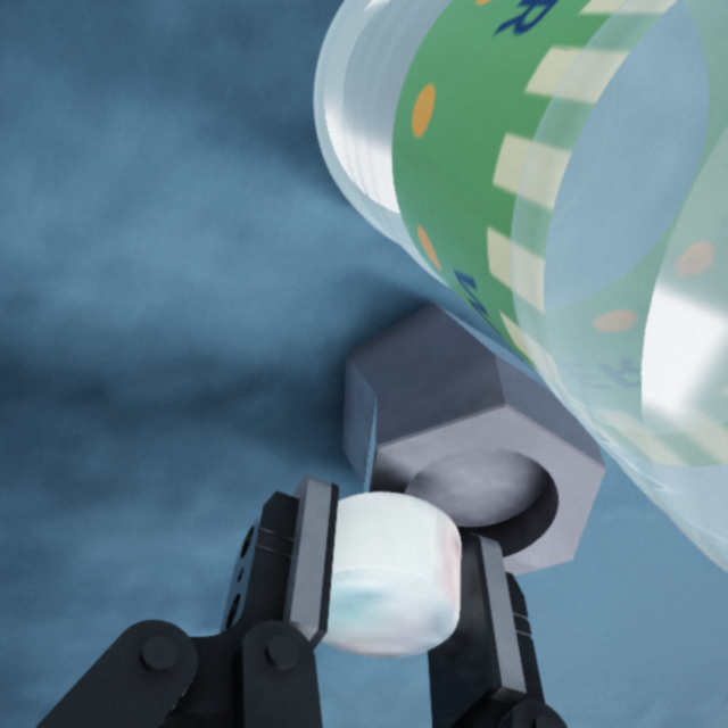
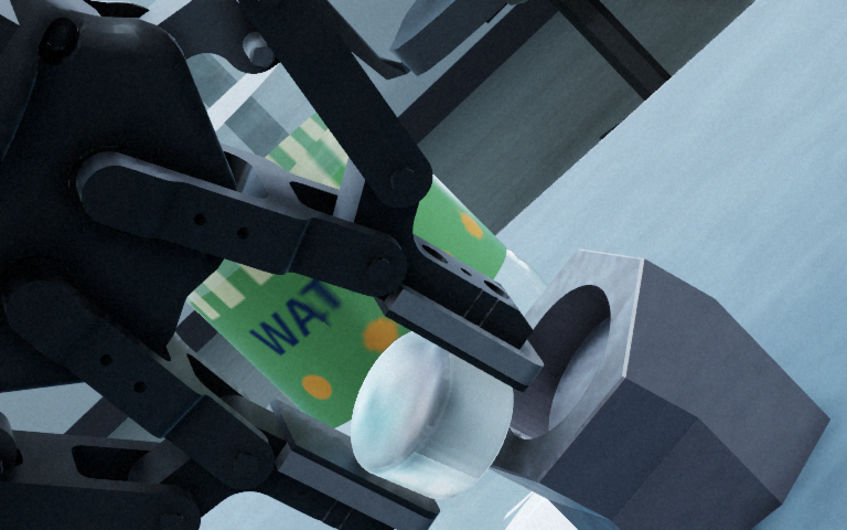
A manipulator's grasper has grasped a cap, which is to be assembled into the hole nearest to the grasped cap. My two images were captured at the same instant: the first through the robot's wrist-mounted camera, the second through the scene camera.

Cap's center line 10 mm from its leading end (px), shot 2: (429, 411)
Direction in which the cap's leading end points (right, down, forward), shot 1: [0.08, -0.65, 0.76]
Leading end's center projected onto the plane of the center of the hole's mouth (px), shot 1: (386, 497)
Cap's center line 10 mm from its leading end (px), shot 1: (383, 577)
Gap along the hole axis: 12 mm

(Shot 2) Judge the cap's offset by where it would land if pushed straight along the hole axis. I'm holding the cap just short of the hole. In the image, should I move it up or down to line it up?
up

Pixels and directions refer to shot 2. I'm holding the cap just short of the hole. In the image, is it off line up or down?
down
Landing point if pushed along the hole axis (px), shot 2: (512, 454)

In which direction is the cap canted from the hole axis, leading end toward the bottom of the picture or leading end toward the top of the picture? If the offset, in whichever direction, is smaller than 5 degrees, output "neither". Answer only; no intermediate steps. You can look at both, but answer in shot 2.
neither
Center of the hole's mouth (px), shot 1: (479, 507)
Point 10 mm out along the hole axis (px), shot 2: (519, 340)

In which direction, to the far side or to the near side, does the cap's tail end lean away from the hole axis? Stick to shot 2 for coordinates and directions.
Near side

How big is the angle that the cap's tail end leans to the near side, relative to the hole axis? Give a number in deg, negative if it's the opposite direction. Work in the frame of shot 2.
8
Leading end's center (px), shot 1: (386, 536)
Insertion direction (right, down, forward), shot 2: [0.81, 0.44, 0.39]
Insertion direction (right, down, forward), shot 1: [0.03, -0.55, 0.83]
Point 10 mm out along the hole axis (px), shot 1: (484, 540)
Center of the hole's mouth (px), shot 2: (557, 361)
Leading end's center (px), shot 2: (466, 429)

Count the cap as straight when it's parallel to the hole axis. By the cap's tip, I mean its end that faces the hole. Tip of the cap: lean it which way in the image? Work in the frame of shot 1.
Left
